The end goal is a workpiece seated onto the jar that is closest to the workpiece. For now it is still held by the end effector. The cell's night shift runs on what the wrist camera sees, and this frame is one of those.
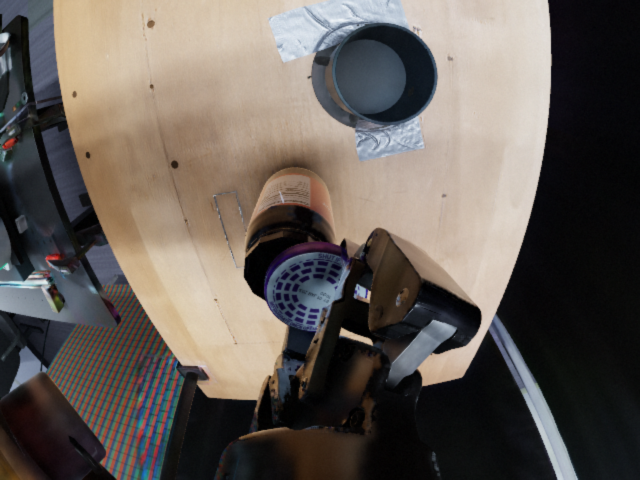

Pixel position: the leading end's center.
[316, 286]

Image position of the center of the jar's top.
[287, 276]

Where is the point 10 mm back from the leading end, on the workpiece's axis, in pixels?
[316, 296]

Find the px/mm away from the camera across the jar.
1.2

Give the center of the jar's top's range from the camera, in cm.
18.5 cm

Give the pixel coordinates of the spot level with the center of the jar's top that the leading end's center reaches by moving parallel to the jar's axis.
[315, 280]

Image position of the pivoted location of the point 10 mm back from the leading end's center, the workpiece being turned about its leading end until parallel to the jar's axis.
[316, 297]

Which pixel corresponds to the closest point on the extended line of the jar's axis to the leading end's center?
[286, 282]

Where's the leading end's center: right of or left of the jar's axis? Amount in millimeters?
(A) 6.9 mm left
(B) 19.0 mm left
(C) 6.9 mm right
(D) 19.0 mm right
D

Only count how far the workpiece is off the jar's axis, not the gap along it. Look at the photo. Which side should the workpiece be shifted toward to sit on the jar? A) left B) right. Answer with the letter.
A

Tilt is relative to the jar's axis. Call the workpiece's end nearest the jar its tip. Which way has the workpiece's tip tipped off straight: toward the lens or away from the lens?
Away from the lens, by 6°.

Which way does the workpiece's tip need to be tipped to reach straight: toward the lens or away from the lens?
Toward the lens, by 6°.

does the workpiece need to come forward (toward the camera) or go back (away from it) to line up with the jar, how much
forward, 2.9 mm

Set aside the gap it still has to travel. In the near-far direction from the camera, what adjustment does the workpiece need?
Move it nearer the camera.
